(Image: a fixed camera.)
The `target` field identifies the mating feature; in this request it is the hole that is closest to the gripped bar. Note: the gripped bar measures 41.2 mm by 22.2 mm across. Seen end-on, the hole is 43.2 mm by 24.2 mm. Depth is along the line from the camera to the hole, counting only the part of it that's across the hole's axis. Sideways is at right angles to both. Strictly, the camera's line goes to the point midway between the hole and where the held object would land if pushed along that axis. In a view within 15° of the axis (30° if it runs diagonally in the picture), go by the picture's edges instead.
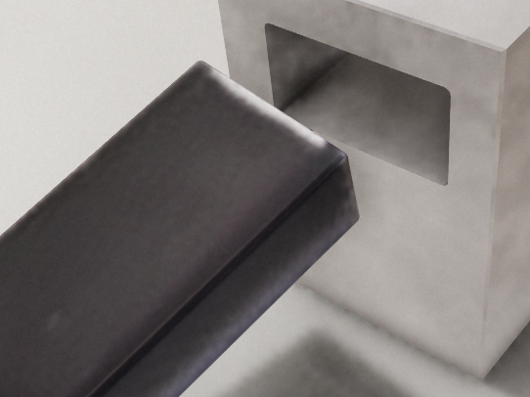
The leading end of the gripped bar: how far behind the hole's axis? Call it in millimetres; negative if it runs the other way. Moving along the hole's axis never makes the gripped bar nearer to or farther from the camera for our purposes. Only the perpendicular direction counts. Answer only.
9.2
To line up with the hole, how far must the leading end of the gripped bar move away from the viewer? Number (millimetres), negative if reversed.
-9.2
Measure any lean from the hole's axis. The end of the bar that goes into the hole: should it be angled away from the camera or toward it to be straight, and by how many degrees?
Away from the camera, 14°
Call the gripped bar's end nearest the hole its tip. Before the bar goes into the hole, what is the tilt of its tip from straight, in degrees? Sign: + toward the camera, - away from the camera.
+14°
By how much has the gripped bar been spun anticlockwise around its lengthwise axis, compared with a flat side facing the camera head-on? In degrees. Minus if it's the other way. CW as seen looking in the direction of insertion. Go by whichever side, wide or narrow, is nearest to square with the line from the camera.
34
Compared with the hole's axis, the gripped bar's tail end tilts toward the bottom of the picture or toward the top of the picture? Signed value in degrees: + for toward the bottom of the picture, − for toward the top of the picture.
1
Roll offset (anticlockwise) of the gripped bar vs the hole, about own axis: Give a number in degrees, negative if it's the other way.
-4
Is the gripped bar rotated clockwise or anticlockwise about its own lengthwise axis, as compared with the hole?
Clockwise
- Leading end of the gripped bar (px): (280, 136)
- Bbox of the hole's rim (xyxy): [263, 21, 450, 187]
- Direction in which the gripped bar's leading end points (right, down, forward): [0.71, -0.66, 0.23]
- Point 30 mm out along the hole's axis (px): (258, 190)
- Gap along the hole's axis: 12.1 mm
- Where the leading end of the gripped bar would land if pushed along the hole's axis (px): (316, 103)
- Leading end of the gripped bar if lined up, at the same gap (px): (317, 137)
